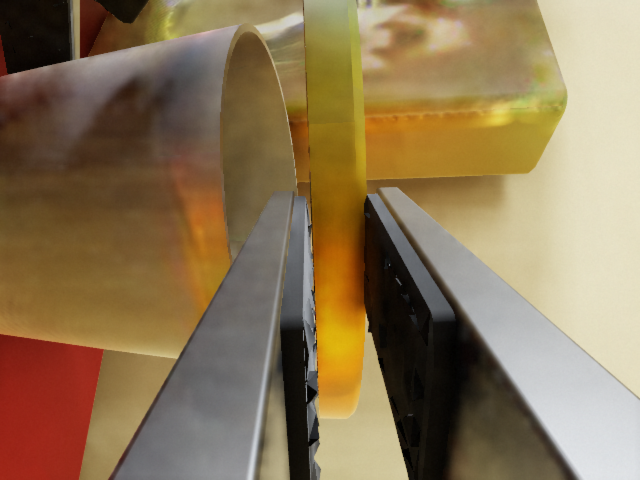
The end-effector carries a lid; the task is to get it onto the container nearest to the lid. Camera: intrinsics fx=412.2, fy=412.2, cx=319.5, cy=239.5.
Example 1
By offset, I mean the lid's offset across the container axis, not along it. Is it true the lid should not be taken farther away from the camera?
No

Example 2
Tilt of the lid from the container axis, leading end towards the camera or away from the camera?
Towards

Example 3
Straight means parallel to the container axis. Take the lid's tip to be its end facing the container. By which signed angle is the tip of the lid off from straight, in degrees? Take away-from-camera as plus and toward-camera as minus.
-9°

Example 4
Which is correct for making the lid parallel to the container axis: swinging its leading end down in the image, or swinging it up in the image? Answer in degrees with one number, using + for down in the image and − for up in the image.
-1
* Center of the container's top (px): (274, 214)
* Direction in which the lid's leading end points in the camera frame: [-1.00, 0.04, -0.02]
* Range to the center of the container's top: 16.4 cm
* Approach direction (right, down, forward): [-0.99, 0.02, 0.13]
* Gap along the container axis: 18.6 mm
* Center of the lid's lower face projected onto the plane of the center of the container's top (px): (255, 215)
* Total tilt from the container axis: 9 degrees
